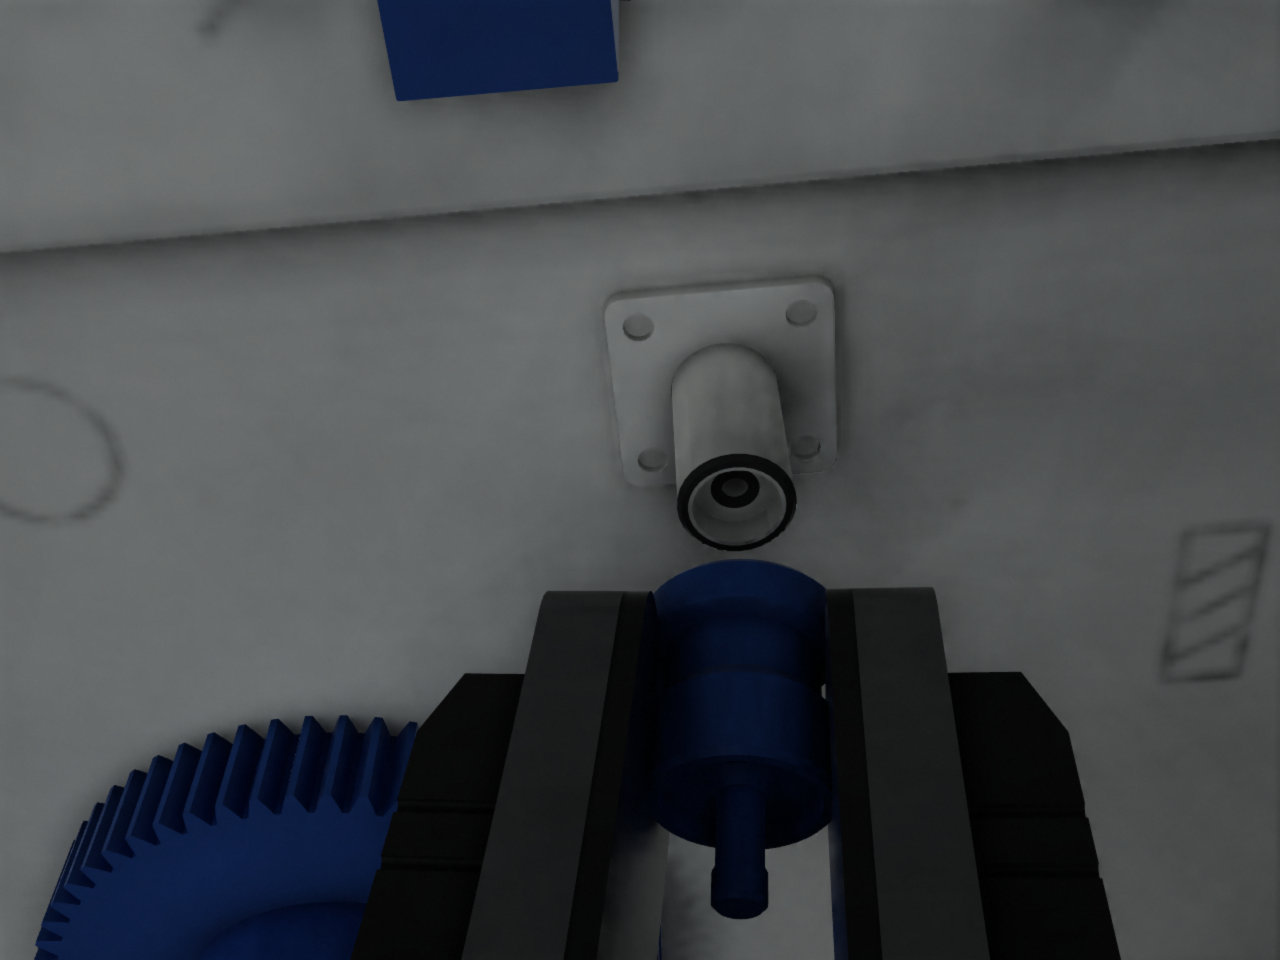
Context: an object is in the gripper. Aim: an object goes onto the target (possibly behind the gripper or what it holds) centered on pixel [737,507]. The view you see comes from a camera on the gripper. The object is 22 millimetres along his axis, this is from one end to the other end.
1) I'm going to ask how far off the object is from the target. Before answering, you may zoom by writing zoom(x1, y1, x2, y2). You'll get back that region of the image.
zoom(460, 230, 1190, 960)
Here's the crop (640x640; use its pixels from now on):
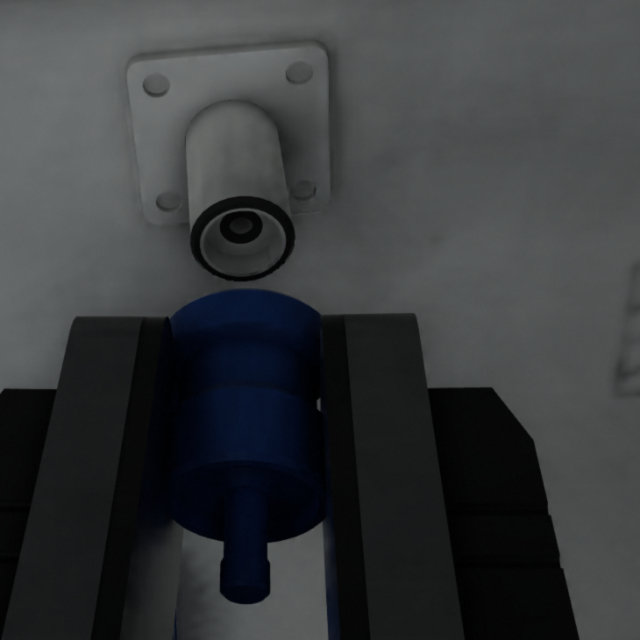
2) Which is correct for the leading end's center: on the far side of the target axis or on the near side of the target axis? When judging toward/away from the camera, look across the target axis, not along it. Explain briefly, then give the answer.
Leading end at (248, 339), target at (242, 243)
Gap along the axis ≈ 5.1 mm
Pushed straight on, it lands at (243, 298)
Its miss has a component of 55.2 px to the far side
Scale that way ≈ 9.68 px/mm
Offset = 55.2 / 9.68 = 5.7 mm
Answer: Far side
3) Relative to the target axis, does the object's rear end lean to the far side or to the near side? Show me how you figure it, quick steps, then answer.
If it were straight, the object would be seen about 41° from end-on
It's seen about 53° from end-on
Its rear end leans 53 - 41 = 12° to the far side, so its leading end points to the near side
Answer: Far side
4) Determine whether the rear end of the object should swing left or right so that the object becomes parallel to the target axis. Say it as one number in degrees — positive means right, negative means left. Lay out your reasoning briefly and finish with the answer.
Leading end at (248, 339)
20 mm back along its center line: (245, 572)
If it were straight, that would be at (268, 537)
The difference has a component of 27.0 px left
At about 14.78 px/mm, that's 27.0 / 14.78 = 1.8 mm
Its rear end leans asin(1.8 / 20) = 5° that way, so its leading end points right
Answer: 5
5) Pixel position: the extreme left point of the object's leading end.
(162, 341)
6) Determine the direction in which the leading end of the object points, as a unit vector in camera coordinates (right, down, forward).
[0.06, -0.74, 0.67]
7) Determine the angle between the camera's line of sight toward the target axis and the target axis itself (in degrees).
37°
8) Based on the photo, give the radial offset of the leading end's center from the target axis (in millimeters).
5.7 mm
